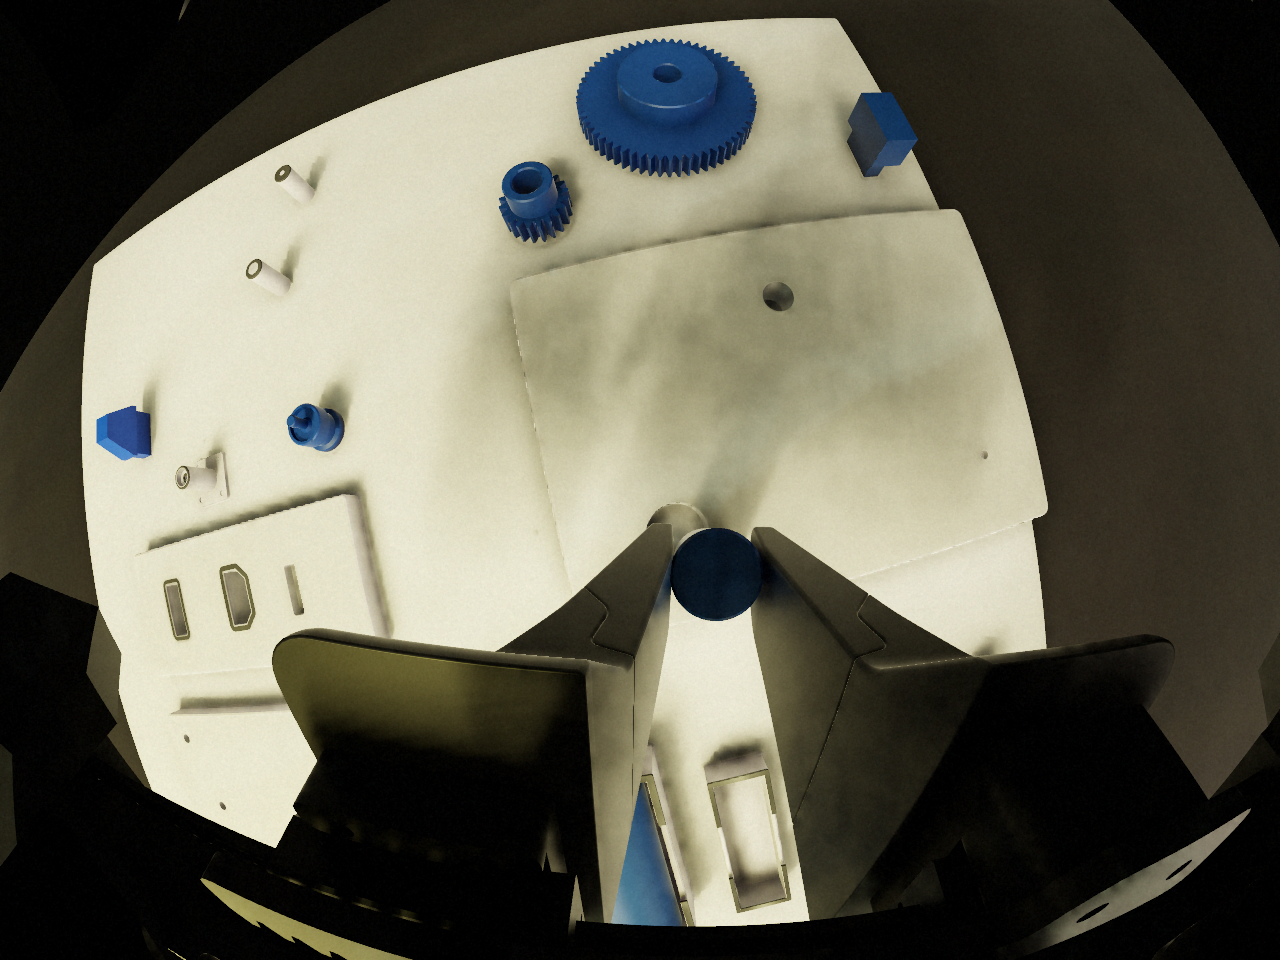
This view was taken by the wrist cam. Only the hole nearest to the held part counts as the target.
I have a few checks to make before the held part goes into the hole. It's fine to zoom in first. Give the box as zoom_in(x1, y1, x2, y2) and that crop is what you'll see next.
zoom_in(600, 450, 810, 660)
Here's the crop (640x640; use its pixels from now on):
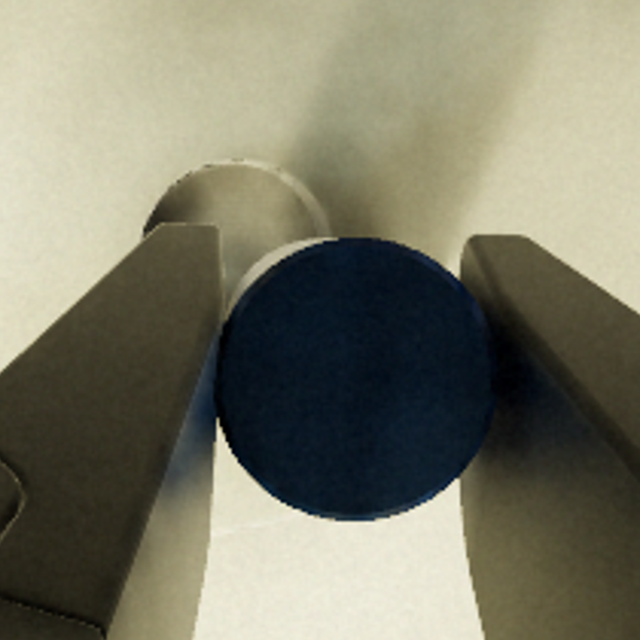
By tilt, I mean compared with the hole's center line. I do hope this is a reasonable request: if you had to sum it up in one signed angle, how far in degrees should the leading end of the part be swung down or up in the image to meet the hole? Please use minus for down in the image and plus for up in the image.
+2°
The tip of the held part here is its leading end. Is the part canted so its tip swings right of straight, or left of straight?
Right
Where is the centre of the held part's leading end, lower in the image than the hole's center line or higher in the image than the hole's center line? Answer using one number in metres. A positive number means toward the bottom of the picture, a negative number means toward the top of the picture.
0.0063
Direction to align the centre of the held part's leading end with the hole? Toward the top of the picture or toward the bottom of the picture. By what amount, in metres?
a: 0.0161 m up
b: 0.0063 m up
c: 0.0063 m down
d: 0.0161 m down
b
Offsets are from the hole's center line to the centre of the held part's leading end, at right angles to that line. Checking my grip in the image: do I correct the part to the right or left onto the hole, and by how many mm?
Left, 6.8 mm
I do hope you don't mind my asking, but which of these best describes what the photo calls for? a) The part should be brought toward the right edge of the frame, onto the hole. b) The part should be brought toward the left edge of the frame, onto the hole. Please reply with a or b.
b
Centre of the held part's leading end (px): (319, 333)
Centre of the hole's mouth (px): (237, 258)
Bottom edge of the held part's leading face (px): (318, 428)
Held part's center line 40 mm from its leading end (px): (347, 369)
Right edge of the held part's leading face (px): (413, 332)
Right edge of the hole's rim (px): (334, 257)
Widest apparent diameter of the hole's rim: 195 px
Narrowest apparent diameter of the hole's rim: 192 px
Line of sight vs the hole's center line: 4 deg
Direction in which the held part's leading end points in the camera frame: [0.07, 0.09, 0.99]
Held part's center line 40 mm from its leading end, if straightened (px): (381, 390)
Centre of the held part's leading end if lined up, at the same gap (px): (239, 259)
